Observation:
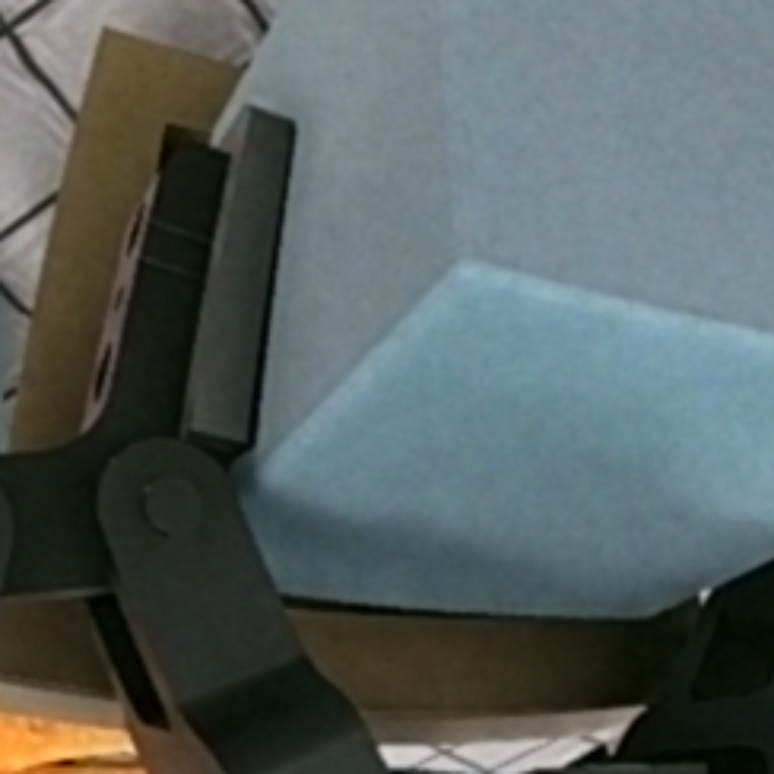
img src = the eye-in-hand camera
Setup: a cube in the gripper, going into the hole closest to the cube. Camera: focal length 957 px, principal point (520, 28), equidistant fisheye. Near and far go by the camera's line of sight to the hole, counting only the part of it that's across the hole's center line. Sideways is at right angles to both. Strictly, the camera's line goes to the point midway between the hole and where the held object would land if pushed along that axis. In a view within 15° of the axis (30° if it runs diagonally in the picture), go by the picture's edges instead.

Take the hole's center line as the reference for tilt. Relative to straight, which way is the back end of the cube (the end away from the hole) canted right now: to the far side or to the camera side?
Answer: Far side
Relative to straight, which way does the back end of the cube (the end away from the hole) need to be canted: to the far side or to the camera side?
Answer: Camera side
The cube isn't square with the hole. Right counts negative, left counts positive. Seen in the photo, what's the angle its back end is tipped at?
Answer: -2°
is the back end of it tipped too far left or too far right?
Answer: right
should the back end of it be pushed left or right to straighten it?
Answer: left
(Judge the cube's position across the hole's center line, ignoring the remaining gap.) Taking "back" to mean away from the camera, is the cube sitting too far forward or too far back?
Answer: too far forward
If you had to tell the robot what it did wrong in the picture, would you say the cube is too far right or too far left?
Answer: I'd say it's too far right.
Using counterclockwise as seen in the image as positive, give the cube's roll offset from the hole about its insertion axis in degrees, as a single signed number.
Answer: -2
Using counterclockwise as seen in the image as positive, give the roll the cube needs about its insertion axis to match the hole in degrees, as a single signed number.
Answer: 2
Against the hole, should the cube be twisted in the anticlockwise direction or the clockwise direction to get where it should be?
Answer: anticlockwise
